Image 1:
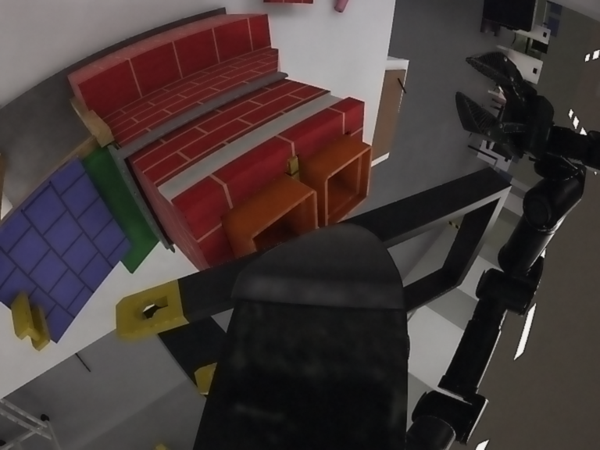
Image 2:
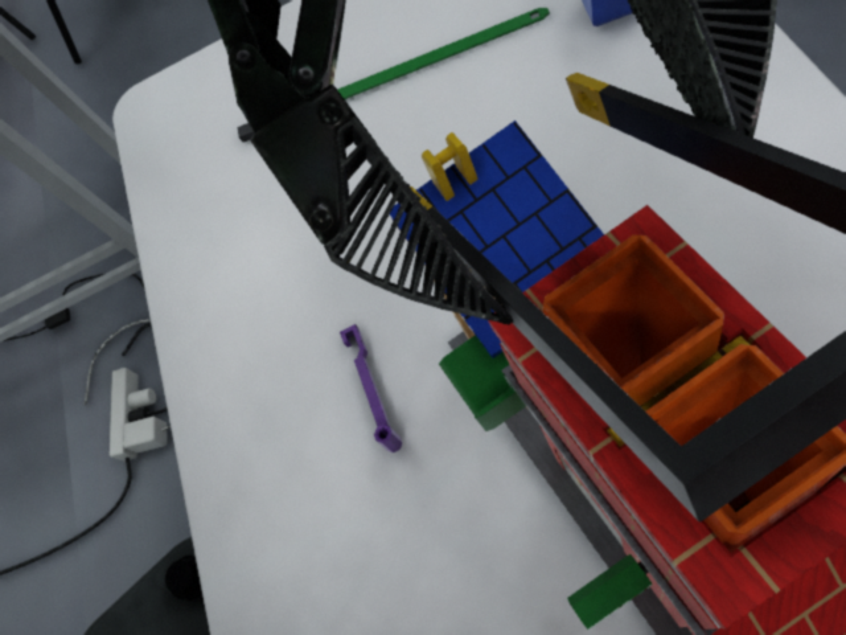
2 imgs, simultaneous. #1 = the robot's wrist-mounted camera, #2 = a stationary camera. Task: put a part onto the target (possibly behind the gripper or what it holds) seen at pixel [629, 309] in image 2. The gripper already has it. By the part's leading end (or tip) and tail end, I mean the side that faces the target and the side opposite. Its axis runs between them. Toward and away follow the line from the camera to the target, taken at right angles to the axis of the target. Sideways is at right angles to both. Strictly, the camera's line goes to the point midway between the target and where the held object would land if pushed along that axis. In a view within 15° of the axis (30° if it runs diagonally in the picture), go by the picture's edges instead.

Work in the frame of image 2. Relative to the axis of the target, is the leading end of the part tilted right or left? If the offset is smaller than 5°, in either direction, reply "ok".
Right
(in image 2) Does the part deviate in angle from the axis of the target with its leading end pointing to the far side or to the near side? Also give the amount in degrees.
Near side, 21°
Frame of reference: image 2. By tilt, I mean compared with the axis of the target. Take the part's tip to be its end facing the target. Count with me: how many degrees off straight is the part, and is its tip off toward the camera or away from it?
21 degrees, toward the camera.
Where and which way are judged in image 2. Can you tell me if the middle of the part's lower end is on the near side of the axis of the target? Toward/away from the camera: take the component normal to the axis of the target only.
No
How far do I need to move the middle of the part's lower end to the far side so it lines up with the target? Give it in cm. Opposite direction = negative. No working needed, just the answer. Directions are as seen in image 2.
-0.5
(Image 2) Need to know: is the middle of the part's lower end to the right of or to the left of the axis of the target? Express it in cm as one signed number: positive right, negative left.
-0.1
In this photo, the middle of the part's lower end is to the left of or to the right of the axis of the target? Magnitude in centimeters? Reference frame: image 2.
Left, 0.1 cm
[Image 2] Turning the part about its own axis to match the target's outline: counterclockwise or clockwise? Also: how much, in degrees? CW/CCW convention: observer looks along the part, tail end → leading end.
0°
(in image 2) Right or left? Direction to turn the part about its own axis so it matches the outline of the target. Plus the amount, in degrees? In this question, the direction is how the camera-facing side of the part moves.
0°
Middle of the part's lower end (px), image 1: (335, 284)
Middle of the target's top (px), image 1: (289, 241)
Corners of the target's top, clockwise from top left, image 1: (246, 239), (317, 185), (319, 243), (263, 292)
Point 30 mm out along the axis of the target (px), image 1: (337, 276)
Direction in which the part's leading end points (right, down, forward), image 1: [-0.37, -0.65, 0.66]
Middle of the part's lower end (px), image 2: (623, 244)
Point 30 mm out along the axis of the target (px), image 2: (628, 266)
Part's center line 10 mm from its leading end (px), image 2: (613, 217)
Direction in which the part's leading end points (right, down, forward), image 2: [0.44, 0.67, 0.60]
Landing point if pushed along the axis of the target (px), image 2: (625, 294)
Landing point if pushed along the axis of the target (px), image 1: (281, 245)
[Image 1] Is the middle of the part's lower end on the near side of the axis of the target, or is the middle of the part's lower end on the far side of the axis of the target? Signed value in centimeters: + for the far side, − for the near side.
-0.4
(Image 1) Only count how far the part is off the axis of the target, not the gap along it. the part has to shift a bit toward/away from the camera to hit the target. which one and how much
away, 4 mm
